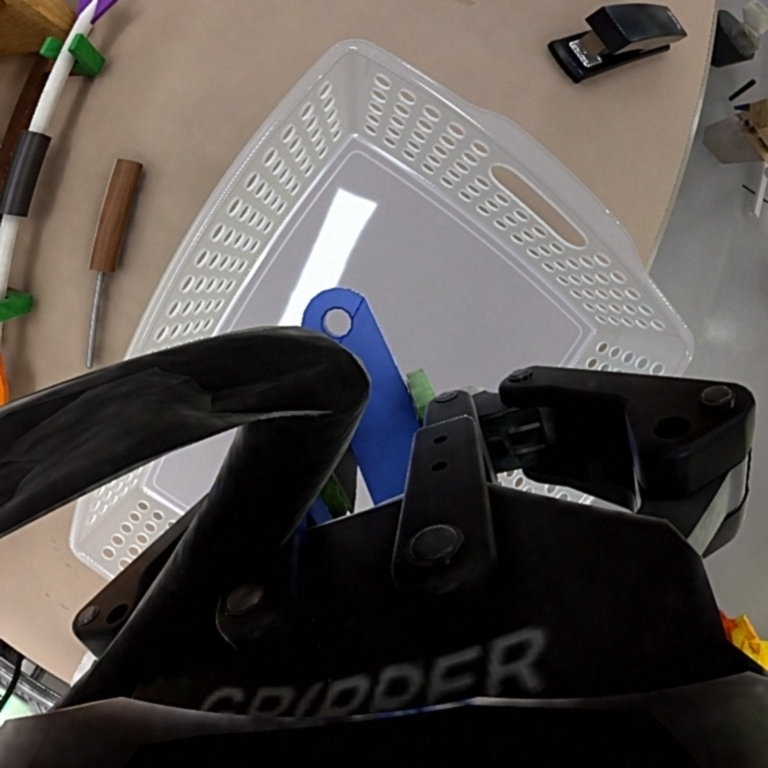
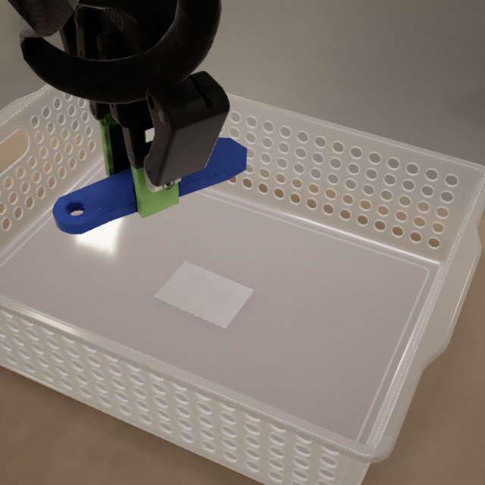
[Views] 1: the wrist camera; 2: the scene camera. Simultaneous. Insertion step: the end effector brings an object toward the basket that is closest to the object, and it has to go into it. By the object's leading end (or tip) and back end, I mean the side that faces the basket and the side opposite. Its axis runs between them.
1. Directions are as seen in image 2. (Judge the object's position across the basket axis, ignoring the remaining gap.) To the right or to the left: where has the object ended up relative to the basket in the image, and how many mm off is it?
To the left, 20.5 mm
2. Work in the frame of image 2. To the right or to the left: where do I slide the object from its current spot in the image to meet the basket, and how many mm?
To the right, 20.5 mm
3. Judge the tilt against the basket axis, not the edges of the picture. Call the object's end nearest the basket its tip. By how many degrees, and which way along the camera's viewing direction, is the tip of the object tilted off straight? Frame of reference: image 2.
5° away from the camera
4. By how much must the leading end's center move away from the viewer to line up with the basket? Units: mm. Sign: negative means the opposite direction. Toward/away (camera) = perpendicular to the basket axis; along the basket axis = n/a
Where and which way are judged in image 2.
-7.8
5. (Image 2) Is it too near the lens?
No
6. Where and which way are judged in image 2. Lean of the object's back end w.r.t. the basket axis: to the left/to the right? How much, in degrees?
1 degree left
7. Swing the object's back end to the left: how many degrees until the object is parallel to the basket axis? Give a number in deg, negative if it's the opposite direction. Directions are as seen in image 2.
-1
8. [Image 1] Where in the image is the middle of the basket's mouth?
[359, 476]
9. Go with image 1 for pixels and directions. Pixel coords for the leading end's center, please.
[382, 433]
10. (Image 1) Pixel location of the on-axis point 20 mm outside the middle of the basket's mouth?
[360, 503]
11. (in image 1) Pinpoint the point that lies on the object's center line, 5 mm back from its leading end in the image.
[382, 438]
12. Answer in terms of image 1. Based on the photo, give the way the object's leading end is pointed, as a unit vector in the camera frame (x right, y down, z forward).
[0.00, -0.24, 0.97]
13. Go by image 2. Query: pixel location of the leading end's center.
[155, 189]
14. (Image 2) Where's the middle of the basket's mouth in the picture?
[193, 201]
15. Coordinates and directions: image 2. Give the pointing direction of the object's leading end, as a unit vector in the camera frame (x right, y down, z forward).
[-0.01, 0.67, 0.74]
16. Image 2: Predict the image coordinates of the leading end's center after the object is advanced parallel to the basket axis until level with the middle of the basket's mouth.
[155, 194]
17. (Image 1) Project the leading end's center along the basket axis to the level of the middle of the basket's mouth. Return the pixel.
[381, 430]
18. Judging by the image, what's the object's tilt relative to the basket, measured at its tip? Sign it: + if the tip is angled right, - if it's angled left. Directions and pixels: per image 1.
4°
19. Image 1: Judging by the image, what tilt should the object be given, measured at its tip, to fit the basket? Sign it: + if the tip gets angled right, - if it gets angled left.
-4°
